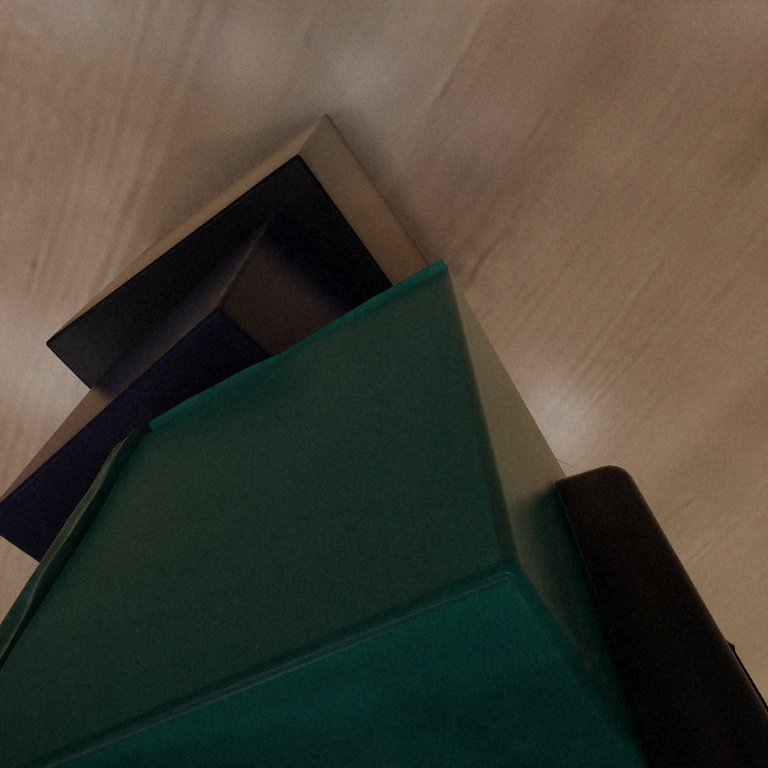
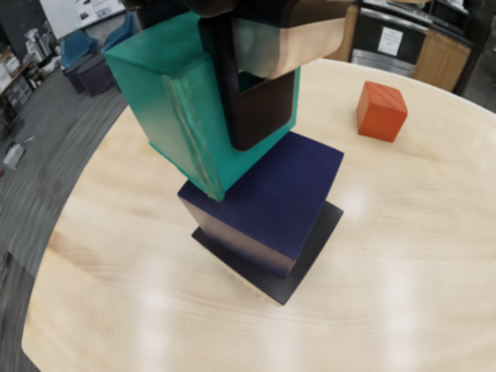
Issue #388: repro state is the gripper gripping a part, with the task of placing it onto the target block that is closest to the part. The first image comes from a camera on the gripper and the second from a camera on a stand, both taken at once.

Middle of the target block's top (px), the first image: (227,537)
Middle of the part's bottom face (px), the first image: (368,495)
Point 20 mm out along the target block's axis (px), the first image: (191,653)
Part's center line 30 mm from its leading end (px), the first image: (357,709)
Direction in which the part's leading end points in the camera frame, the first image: [0.01, -0.47, 0.88]
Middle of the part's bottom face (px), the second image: (219,133)
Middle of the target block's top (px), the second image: (265,171)
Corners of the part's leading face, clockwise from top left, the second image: (147,144), (220,89), (297,125), (217,204)
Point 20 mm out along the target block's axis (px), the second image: (264,133)
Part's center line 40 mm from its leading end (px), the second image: (196,40)
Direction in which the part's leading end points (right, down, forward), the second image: [0.08, 0.52, 0.85]
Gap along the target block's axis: 5.9 mm
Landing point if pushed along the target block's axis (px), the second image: (221,143)
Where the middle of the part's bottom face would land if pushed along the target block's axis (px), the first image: (369,467)
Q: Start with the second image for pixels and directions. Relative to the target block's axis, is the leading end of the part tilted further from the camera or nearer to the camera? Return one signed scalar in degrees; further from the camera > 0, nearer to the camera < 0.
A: 0
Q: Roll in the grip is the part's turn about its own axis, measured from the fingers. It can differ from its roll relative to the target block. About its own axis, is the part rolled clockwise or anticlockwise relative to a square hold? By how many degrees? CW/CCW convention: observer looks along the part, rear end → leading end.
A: Anticlockwise, 10°
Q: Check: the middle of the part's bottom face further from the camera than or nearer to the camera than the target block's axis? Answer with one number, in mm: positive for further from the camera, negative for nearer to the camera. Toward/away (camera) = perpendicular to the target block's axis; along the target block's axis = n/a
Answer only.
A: 17.8
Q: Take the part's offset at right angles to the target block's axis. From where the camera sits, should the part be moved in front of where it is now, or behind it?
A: in front
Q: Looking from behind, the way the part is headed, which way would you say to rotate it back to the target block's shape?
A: Counterclockwise.
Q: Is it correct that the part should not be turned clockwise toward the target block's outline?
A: Yes
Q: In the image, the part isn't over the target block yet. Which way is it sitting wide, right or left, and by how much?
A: Left, 15.4 mm
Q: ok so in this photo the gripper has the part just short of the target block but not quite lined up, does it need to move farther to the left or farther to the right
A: farther to the right
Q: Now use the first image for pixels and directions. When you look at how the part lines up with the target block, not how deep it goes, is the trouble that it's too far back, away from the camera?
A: No
